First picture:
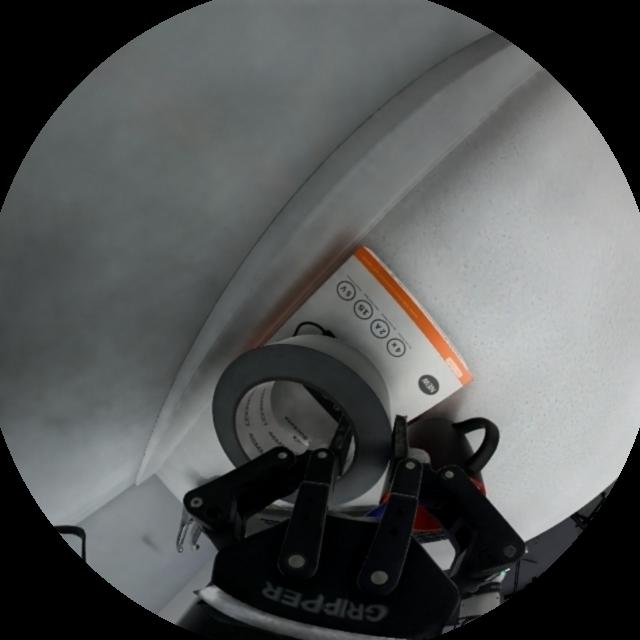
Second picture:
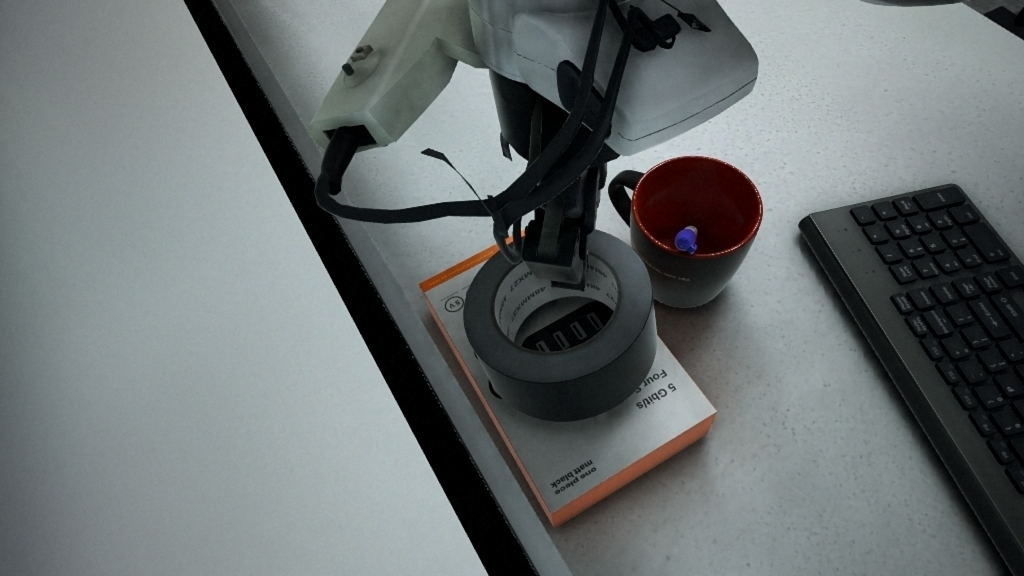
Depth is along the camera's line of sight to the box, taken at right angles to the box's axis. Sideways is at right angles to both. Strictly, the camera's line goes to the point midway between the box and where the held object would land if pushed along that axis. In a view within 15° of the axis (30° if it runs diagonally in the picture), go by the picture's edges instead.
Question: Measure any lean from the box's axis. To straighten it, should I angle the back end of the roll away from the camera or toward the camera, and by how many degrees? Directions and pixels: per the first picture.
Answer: Away from the camera, 11 degrees

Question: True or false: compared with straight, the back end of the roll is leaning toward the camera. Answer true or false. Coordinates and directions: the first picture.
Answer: true

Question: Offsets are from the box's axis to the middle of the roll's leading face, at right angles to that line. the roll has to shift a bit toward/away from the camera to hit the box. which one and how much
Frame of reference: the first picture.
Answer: toward, 11 mm

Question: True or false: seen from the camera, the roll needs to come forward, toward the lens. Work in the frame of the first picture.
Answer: True
